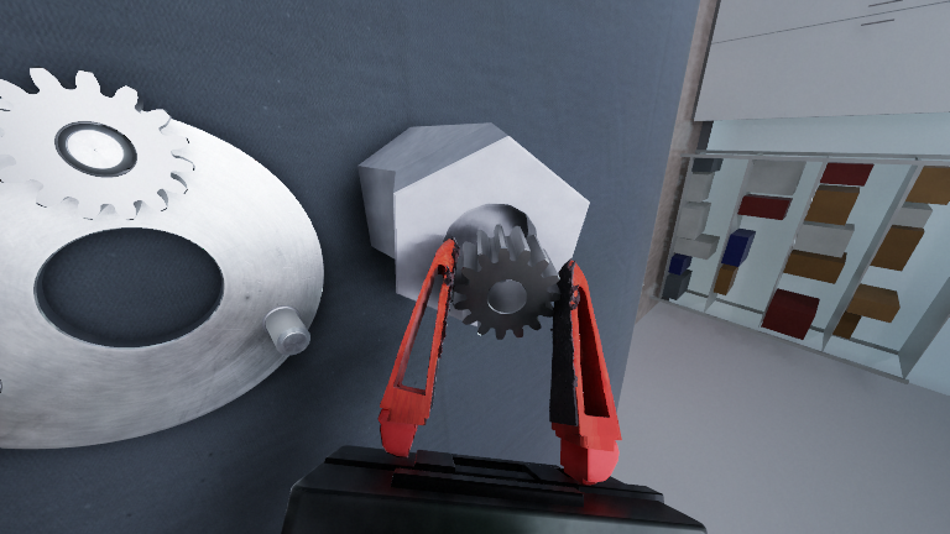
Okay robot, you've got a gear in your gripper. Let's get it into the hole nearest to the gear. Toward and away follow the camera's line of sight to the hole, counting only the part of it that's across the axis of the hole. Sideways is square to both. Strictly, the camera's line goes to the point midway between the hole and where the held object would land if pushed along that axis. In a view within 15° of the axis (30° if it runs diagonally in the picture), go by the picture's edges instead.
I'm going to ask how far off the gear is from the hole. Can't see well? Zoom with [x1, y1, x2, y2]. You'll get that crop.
[390, 130, 610, 350]
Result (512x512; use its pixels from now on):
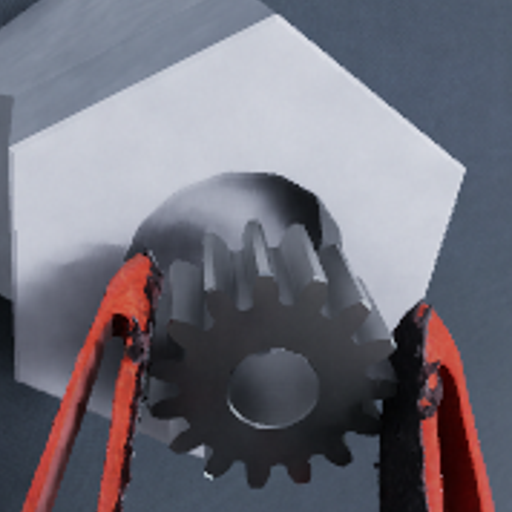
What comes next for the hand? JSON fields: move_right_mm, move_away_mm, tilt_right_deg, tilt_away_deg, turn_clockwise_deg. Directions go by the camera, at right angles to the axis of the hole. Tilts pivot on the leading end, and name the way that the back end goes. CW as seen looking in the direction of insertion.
{"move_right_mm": -1.2, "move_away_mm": -8.3, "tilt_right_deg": 6, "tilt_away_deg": 10, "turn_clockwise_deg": 0}
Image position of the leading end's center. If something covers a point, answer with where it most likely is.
(260, 321)
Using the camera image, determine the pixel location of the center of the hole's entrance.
(234, 279)
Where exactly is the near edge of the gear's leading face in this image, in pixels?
(220, 226)
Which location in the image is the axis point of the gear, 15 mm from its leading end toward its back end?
(267, 358)
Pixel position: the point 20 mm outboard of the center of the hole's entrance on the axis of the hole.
(259, 336)
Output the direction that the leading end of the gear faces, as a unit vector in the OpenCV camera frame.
[-0.01, -0.45, 0.89]
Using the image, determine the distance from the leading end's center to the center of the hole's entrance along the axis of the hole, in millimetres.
4.9 mm
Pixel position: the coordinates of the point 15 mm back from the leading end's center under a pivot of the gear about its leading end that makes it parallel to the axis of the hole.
(280, 366)
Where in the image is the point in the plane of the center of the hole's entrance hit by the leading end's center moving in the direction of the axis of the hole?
(254, 307)
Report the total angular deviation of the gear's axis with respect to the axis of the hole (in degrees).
12°
